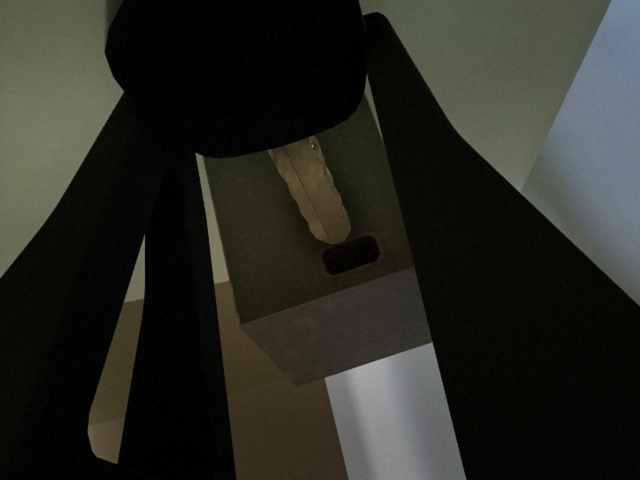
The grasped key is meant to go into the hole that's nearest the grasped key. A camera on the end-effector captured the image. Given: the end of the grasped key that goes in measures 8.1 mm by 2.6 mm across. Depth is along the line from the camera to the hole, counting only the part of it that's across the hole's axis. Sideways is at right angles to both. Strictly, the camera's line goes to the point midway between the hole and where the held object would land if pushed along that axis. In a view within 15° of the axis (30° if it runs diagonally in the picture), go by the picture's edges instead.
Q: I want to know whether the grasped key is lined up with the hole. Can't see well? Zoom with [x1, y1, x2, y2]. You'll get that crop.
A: [270, 150, 420, 300]
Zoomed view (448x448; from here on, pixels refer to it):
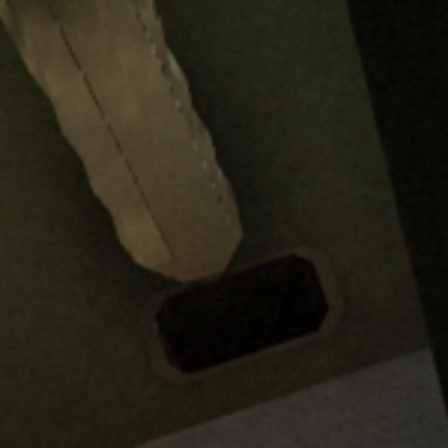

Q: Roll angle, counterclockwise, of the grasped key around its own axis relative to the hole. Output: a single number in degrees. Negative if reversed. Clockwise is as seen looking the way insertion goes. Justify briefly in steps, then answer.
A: Across its leading end, its midline runs from (170, 276) to (232, 259)
Matched to the hole, that would run from (170, 278) to (232, 257)
So it's rolled about 4° clockwise
=> -4

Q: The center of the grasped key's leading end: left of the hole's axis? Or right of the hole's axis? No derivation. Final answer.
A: left

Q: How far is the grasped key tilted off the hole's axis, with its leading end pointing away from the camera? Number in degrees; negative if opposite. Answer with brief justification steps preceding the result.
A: If it were straight, the grasped key would be seen about 29° from end-on
It's seen about 31° from end-on
Its rear end leans 31 - 29 = 2° away from the camera, so its leading end points toward the camera
=> -2

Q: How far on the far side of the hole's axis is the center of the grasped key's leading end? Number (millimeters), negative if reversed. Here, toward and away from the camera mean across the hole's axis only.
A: 2.0

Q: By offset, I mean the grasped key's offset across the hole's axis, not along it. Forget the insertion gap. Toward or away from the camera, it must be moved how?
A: Toward the camera
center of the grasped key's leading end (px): (201, 267)
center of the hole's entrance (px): (241, 313)
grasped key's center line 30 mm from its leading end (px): (83, 18)
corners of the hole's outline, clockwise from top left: (149, 302), (308, 247), (334, 324), (172, 380)
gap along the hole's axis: 4.7 mm
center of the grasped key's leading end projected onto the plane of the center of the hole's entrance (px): (215, 297)
